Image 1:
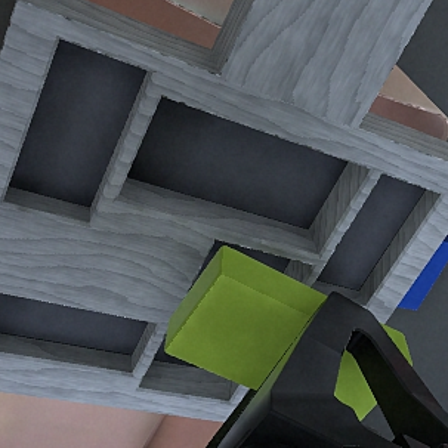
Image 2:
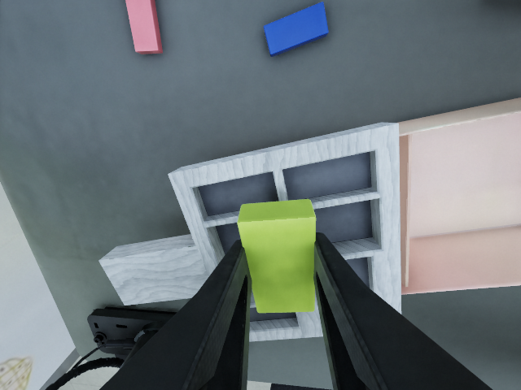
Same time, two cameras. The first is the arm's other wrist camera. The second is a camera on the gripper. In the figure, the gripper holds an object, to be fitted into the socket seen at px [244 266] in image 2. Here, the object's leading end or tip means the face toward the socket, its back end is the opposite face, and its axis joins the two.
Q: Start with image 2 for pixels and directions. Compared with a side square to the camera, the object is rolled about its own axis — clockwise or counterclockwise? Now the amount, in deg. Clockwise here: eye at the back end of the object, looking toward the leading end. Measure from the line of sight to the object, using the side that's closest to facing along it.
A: 2.3 deg counterclockwise
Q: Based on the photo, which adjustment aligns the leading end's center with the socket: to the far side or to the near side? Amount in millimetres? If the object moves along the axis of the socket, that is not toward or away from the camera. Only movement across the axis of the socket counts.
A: 29.1 mm to the far side
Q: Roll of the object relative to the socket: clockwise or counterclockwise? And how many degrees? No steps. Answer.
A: 6.5 deg clockwise
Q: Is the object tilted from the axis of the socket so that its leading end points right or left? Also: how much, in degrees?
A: 3.6 deg left
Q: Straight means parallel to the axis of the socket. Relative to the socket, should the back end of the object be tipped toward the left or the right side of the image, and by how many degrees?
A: Toward the left side, 3.6 degrees
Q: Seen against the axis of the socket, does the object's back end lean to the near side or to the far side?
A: Far side
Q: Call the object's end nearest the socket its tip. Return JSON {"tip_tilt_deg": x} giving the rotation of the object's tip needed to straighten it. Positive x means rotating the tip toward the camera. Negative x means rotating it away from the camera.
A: {"tip_tilt_deg": -9.7}
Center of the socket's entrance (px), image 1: (249, 185)
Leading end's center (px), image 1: (289, 326)
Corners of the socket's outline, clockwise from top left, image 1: (162, 94), (373, 170), (319, 258), (114, 202)
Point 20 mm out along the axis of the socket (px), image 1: (262, 230)
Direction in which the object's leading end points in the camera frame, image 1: [-0.07, -0.48, 0.87]
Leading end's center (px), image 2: (280, 251)
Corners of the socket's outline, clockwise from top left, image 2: (204, 227), (258, 218), (279, 301), (232, 306)
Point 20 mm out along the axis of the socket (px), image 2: (238, 291)
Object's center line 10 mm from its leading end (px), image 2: (281, 268)
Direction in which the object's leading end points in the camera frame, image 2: [0.05, -0.51, 0.86]
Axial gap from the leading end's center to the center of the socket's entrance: 19.9 mm
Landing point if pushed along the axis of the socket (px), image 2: (280, 230)
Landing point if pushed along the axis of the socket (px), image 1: (274, 278)
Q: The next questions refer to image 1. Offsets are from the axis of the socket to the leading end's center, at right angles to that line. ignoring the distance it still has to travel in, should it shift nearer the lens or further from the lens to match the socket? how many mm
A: nearer the lens, 34.3 mm
